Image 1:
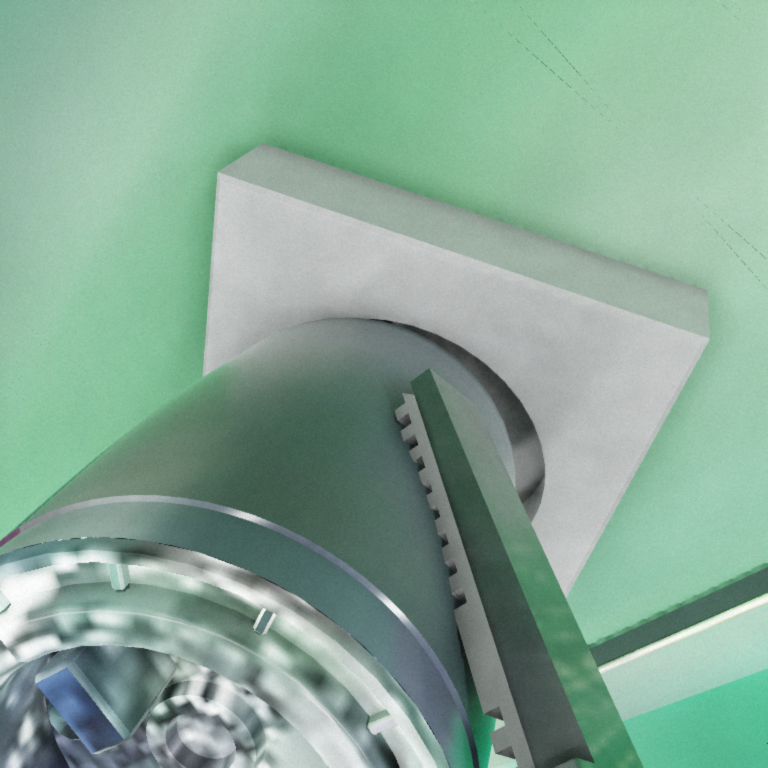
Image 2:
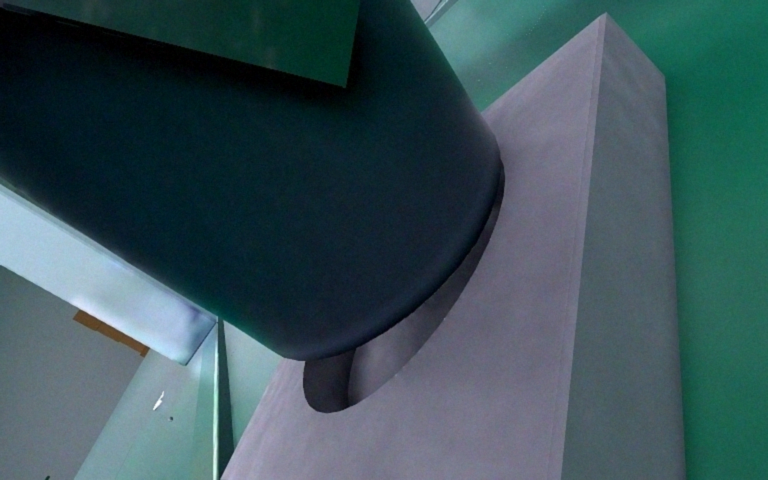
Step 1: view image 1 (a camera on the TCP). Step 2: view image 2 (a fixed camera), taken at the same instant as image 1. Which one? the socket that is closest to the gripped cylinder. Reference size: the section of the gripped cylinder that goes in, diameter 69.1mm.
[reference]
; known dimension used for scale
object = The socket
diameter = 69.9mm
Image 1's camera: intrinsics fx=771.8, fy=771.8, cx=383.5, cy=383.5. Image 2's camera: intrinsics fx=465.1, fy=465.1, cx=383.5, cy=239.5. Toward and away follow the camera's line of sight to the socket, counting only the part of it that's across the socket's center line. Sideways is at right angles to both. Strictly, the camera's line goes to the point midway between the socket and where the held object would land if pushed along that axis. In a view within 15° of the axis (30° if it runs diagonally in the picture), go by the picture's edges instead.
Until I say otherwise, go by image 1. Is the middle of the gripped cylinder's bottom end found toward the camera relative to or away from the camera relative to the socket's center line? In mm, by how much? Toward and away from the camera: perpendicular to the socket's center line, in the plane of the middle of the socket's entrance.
0 mm
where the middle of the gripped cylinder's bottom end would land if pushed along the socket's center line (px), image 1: (368, 444)

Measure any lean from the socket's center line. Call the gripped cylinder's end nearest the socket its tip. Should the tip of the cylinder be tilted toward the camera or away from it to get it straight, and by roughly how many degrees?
Toward the camera, 16.8°
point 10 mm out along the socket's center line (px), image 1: (374, 484)
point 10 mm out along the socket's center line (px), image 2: (357, 244)

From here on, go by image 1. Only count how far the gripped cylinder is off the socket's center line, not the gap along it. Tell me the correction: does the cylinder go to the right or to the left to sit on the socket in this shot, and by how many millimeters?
To the right, 5 millimeters

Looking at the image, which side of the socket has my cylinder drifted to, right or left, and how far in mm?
Left, 5 mm
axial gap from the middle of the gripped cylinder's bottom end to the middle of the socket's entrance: 10 mm
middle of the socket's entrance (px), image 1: (388, 456)
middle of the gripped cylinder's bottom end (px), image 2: (368, 227)
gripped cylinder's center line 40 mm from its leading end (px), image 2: (236, 95)
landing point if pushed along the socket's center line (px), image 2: (400, 250)
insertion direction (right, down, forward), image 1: [0.31, -0.53, 0.79]
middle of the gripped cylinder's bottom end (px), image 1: (354, 470)
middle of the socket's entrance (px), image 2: (391, 268)
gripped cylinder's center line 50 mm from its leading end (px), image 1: (280, 601)
